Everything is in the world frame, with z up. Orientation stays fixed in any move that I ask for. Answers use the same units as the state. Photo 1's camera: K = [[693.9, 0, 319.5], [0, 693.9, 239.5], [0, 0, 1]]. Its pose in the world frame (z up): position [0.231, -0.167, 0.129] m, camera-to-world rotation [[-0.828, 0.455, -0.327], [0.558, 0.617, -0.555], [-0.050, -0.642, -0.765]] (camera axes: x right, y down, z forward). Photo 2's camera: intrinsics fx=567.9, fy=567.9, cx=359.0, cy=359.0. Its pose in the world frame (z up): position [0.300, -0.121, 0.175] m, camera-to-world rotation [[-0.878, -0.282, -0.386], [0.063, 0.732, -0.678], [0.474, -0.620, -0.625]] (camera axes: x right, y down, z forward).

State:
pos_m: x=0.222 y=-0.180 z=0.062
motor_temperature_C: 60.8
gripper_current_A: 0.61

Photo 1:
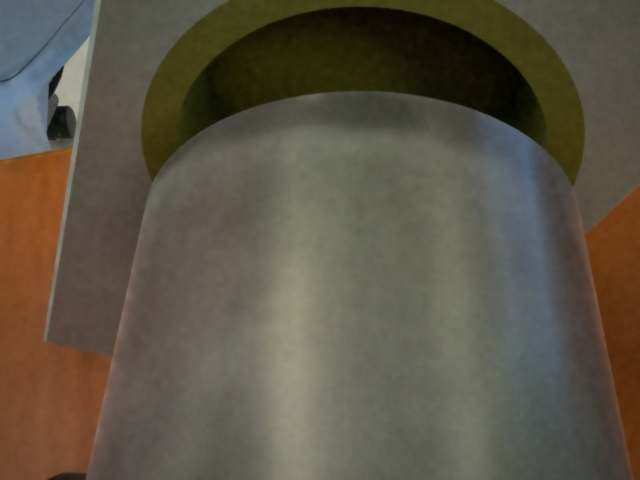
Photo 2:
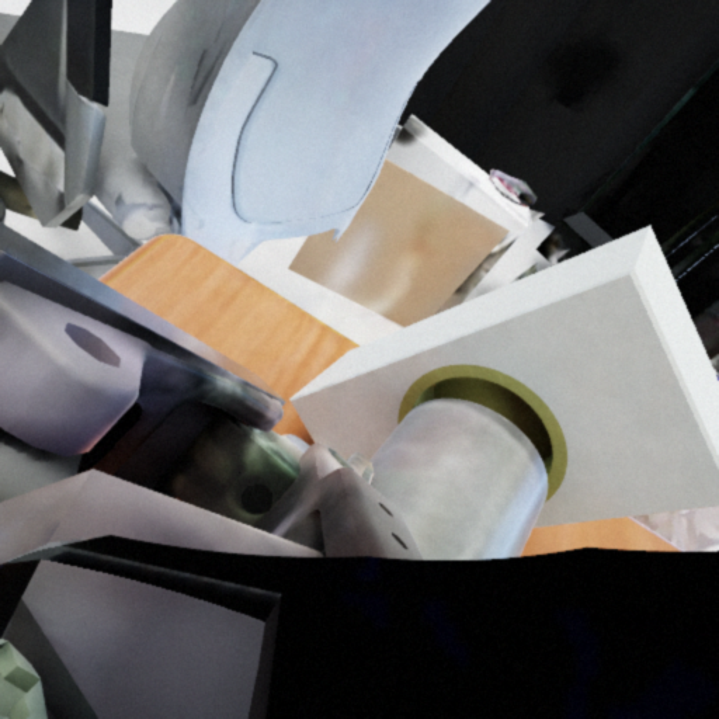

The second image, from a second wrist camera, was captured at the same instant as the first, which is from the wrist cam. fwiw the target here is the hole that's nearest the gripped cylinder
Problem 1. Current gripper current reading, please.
0.61 A
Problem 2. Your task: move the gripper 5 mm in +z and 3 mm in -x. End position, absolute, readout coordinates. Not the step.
x=0.219 y=-0.180 z=0.067
